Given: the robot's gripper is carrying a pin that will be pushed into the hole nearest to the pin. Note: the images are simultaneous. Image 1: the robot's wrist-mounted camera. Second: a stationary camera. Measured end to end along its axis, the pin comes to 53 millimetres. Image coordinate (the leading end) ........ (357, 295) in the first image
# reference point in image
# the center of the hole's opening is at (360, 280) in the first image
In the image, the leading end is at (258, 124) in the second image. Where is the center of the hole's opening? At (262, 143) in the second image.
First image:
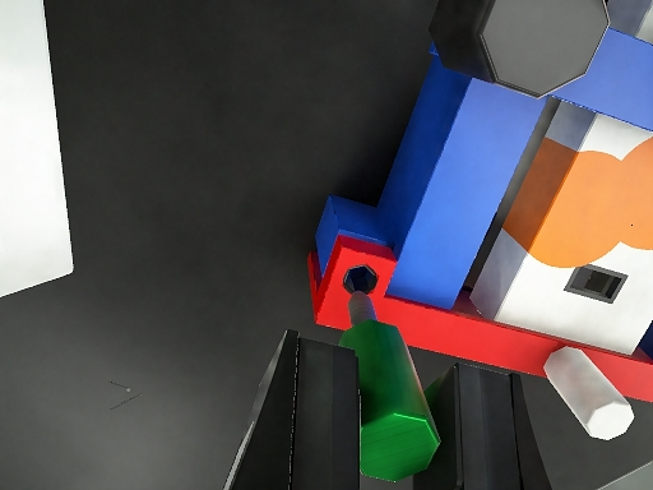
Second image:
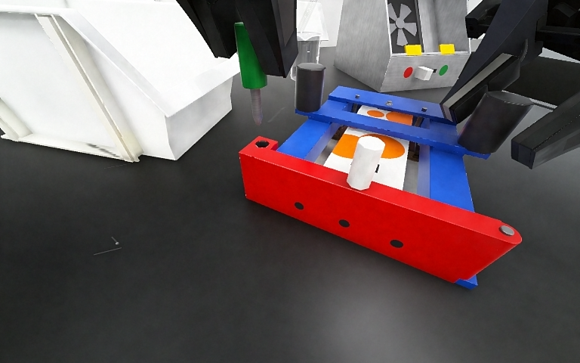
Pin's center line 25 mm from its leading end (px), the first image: (371, 351)
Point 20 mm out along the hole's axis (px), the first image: (371, 317)
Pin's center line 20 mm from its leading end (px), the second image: (255, 92)
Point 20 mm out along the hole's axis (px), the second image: (260, 116)
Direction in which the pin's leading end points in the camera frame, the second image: [-0.01, 0.75, 0.66]
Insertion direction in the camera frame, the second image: [-0.03, 0.74, 0.67]
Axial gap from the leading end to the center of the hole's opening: 0.0129 m
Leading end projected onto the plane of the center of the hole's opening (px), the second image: (259, 141)
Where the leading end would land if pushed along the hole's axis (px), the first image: (351, 272)
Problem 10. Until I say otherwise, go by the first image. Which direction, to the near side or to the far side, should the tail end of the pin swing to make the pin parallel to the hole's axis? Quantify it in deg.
1° to the far side
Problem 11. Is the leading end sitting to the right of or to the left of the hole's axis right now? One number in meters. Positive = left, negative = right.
0.0017
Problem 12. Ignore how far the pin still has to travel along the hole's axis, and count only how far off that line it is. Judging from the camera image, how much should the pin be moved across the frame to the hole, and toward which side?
1.7 mm toward the right
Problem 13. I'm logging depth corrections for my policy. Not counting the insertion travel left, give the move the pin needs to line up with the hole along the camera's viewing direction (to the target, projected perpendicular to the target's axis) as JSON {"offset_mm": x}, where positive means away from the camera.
{"offset_mm": 3.0}
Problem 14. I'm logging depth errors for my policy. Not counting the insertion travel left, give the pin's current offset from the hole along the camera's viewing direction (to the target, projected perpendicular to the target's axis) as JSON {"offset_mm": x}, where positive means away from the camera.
{"offset_mm": -3.0}
